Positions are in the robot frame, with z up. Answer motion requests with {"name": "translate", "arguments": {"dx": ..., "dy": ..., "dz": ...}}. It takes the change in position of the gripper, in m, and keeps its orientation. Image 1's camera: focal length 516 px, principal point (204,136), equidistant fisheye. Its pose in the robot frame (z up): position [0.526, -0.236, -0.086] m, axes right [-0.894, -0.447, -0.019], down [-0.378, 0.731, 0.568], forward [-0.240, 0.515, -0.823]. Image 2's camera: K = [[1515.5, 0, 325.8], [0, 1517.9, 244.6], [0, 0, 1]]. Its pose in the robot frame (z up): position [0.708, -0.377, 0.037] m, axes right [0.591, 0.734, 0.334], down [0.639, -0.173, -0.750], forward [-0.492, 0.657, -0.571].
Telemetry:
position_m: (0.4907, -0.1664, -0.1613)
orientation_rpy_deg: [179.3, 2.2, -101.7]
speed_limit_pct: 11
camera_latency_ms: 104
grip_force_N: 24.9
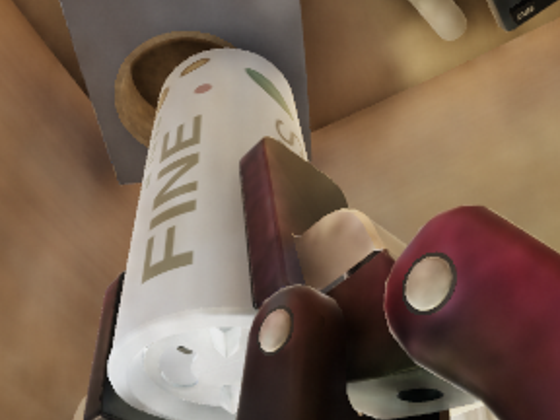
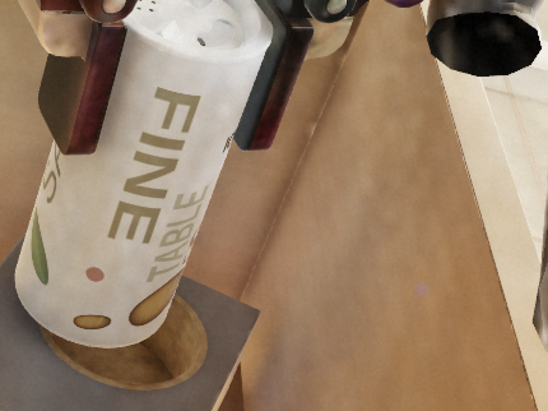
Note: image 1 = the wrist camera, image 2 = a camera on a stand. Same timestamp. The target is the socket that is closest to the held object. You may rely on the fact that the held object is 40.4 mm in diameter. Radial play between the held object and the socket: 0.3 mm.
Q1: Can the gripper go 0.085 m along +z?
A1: {"name": "translate", "arguments": {"dx": 0.0000, "dy": 0.0000, "dz": 0.0850}}
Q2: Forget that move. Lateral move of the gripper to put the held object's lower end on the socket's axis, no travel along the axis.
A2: {"name": "translate", "arguments": {"dx": 0.0110, "dy": 0.0041, "dz": 0.0000}}
